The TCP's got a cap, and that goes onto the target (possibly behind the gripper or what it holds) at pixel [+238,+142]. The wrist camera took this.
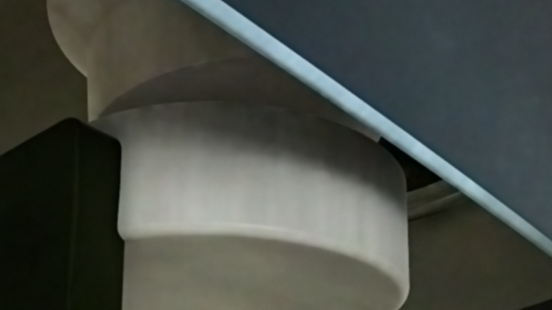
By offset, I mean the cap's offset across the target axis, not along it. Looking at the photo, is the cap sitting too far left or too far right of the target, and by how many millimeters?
Too far left, 2.0 mm
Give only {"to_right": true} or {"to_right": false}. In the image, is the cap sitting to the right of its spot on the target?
{"to_right": false}
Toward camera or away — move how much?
2.8 mm away from the camera.
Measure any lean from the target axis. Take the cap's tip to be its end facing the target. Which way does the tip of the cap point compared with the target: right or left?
Right
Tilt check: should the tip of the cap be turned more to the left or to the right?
left
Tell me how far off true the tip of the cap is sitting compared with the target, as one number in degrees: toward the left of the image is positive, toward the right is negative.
-7°
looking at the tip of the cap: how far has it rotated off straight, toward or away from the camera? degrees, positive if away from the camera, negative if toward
-2°
